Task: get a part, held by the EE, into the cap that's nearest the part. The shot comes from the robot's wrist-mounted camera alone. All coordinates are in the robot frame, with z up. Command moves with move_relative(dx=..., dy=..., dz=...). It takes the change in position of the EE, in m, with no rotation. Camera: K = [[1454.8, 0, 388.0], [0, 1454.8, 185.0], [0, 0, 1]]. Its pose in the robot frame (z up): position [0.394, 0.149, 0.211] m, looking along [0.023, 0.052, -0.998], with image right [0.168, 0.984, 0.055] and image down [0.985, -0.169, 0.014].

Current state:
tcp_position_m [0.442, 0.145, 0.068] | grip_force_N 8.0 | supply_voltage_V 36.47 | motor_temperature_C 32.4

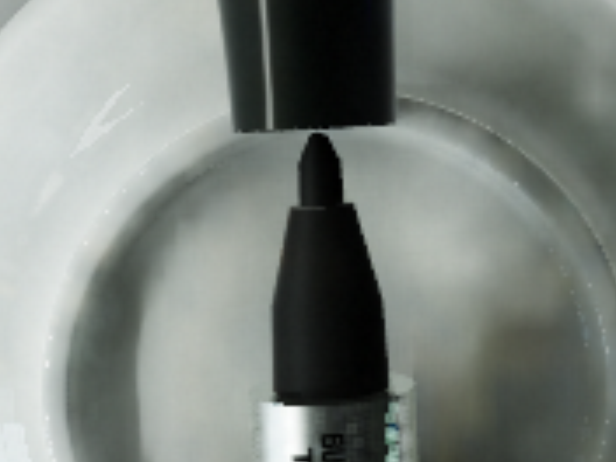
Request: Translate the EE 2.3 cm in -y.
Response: move_relative(dx=0.000, dy=-0.023, dz=0.000)

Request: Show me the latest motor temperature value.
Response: 32.4 C
